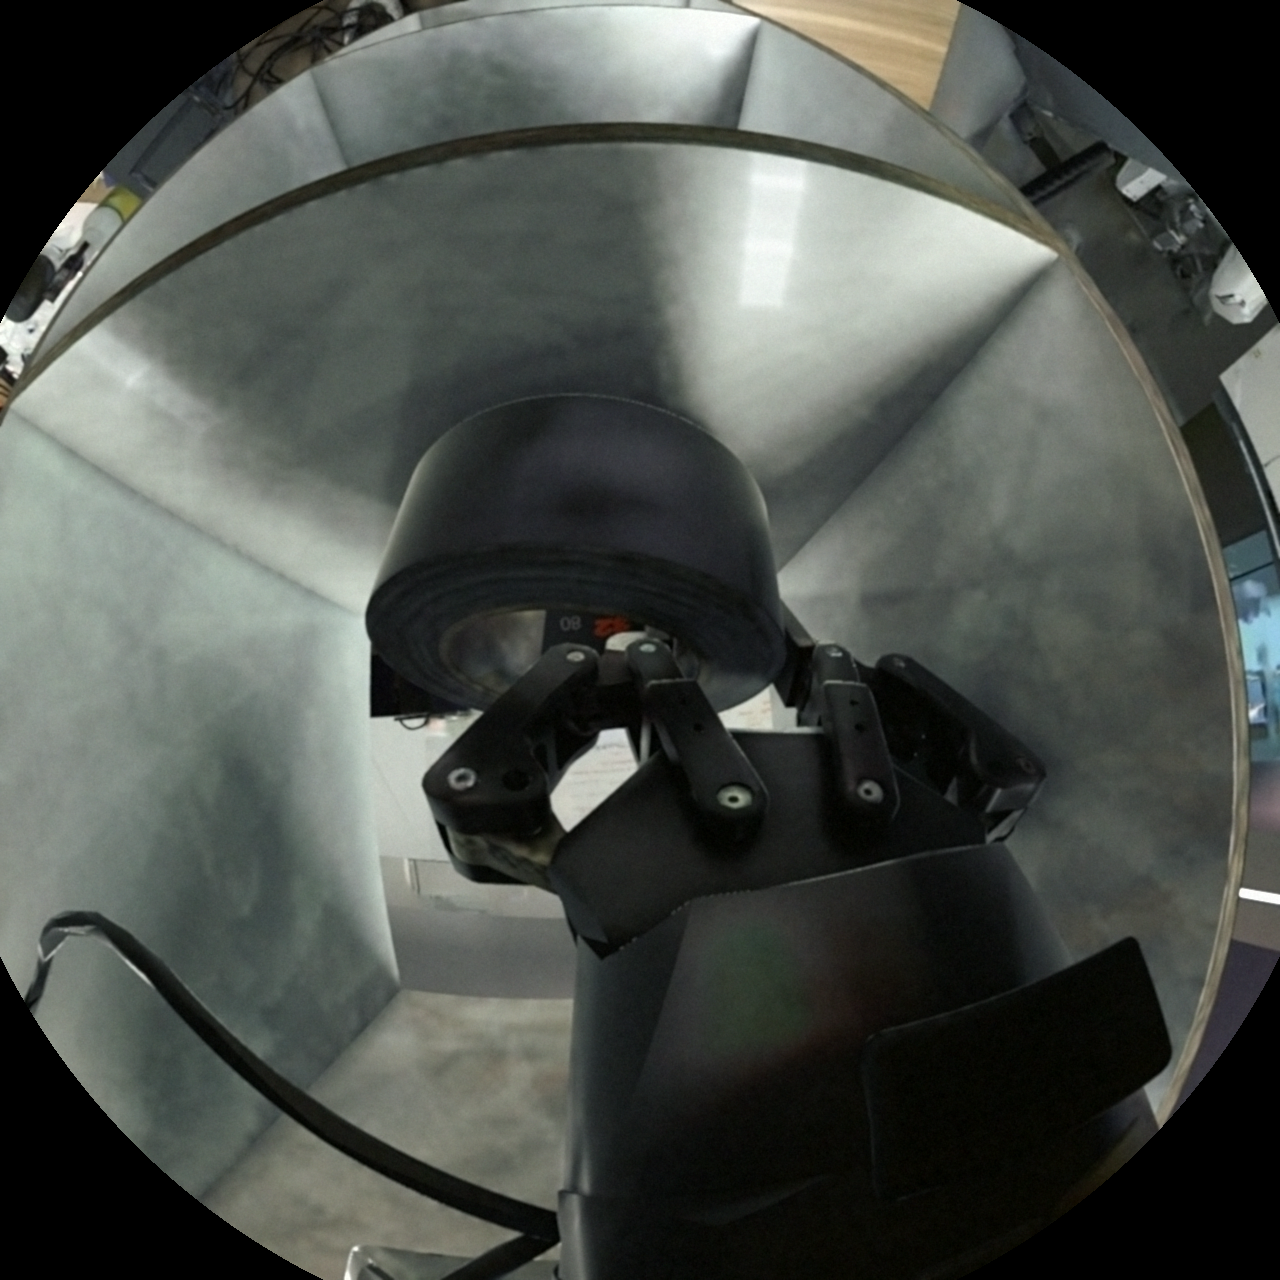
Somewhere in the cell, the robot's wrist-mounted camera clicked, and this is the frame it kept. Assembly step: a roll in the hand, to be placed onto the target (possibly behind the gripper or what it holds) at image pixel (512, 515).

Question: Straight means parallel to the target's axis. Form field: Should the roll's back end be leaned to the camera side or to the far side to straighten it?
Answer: The back end should be leaned 14.3° to the far side.

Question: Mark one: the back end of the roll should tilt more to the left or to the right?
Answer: right

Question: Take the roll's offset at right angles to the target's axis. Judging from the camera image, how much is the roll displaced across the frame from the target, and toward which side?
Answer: 27.4 mm toward the right

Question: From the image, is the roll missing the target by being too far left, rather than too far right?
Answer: No

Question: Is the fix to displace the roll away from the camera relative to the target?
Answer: Yes

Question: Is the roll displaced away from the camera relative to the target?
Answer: No
